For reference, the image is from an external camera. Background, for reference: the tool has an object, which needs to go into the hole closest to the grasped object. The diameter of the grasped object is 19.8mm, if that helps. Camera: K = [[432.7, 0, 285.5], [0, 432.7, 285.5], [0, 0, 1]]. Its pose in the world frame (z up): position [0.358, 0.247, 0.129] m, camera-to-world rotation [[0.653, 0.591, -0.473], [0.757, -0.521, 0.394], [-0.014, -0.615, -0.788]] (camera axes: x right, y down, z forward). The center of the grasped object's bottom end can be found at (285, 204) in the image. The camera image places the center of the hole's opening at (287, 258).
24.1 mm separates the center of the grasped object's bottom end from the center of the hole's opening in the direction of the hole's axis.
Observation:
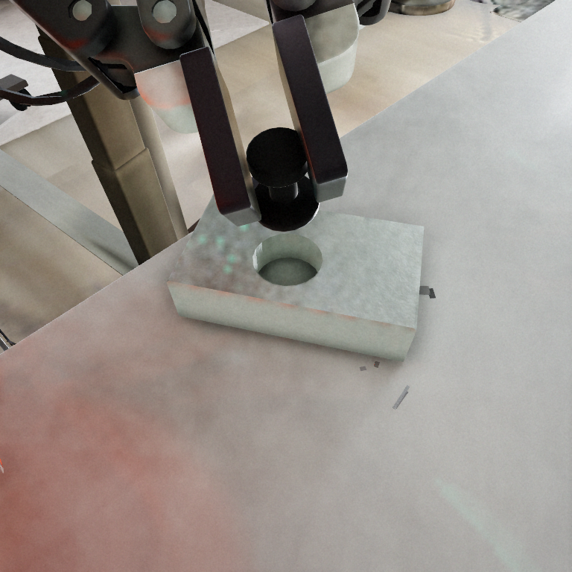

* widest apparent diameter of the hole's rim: 70 px
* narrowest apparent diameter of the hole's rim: 52 px
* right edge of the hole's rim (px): (322, 257)
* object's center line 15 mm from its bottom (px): (280, 169)
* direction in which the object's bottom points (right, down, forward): [0.09, 0.45, 0.89]
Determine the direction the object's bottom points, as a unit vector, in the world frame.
[-0.10, 0.19, -0.98]
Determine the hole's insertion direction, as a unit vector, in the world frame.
[0.00, 0.00, -1.00]
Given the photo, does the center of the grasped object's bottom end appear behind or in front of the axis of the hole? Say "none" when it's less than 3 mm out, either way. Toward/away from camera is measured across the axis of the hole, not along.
none
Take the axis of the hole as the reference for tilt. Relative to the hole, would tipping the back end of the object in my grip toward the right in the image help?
Yes
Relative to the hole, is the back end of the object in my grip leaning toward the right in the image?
No
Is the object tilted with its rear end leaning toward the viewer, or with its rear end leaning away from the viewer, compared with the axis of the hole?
toward
